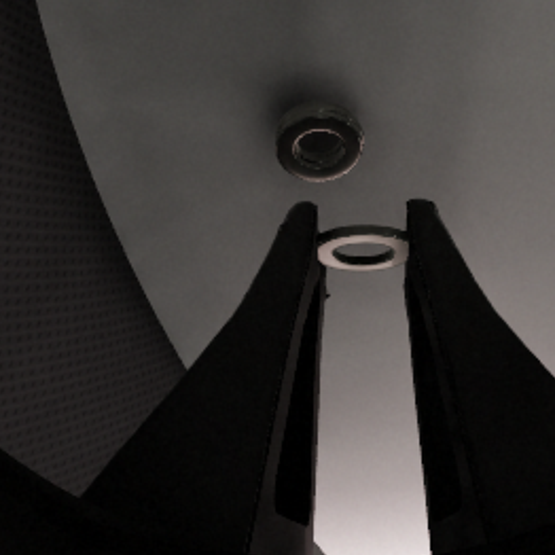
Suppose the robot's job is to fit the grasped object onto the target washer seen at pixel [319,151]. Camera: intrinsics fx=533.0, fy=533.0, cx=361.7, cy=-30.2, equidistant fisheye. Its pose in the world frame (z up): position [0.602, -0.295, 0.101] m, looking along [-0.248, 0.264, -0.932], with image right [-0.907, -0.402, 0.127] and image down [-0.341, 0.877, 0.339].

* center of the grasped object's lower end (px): (362, 245)
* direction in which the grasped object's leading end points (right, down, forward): [-0.02, -0.61, 0.79]
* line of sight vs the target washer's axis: 39°
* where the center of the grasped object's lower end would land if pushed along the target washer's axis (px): (347, 155)
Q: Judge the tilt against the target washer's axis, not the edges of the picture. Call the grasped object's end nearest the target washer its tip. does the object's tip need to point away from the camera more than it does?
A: yes
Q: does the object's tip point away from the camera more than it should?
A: no
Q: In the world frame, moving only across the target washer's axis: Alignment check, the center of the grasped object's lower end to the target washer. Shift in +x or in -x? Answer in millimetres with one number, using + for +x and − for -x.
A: 6
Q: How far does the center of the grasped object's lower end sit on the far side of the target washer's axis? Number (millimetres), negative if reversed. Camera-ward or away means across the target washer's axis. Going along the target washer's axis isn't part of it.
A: 2
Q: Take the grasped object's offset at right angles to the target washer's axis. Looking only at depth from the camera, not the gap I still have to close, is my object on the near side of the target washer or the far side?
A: It's on the far side.
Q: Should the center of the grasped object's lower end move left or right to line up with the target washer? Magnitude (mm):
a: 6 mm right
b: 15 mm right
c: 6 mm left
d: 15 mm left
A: c
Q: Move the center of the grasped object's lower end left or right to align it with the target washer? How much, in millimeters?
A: left, 6 mm
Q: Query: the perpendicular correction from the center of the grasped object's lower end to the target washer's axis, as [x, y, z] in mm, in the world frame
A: [6.5, 0.9, 0.0]
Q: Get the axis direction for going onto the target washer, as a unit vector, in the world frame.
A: [0.00, 0.00, -1.00]
